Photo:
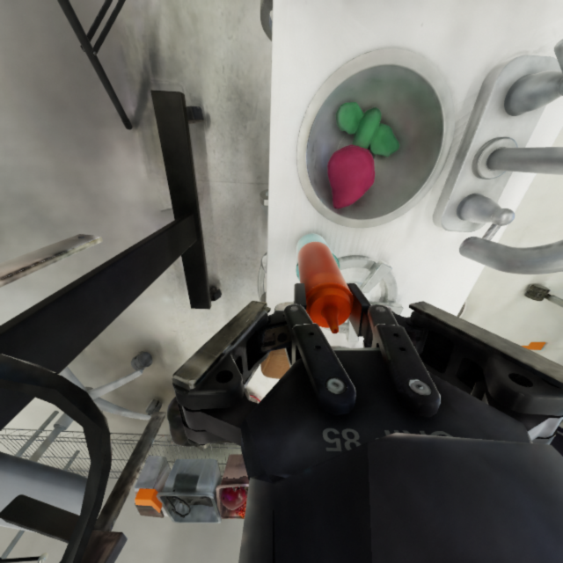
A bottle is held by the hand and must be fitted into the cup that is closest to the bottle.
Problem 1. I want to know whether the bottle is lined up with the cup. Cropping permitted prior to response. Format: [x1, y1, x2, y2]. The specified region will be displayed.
[240, 190, 400, 350]
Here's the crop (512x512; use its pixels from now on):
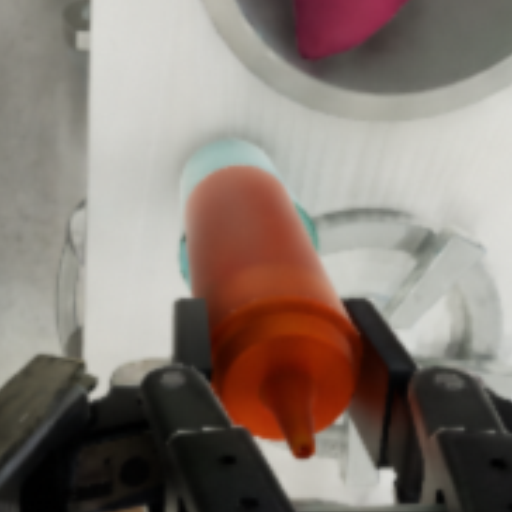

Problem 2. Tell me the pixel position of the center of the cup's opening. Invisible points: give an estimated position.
(248, 256)

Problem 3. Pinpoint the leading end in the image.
(237, 214)

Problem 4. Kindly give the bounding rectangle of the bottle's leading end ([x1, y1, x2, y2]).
[183, 163, 291, 262]

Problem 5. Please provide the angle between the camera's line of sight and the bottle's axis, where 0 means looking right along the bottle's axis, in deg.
24°

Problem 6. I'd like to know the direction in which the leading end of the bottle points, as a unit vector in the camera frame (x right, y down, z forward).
[0.02, -0.49, 0.87]

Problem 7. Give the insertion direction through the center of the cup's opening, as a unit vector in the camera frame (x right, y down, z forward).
[0.01, -0.49, 0.87]

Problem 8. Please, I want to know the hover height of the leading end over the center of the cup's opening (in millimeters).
8.3 mm

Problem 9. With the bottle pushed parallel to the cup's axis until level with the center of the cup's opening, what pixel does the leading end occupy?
(234, 204)

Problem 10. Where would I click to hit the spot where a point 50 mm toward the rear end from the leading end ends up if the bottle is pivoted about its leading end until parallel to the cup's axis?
(260, 294)

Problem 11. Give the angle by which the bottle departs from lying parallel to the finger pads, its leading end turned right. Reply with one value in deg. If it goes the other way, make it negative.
-1

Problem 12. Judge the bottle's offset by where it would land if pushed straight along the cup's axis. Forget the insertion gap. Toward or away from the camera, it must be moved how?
Away from the camera

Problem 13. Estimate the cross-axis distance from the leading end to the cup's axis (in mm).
19.6 mm
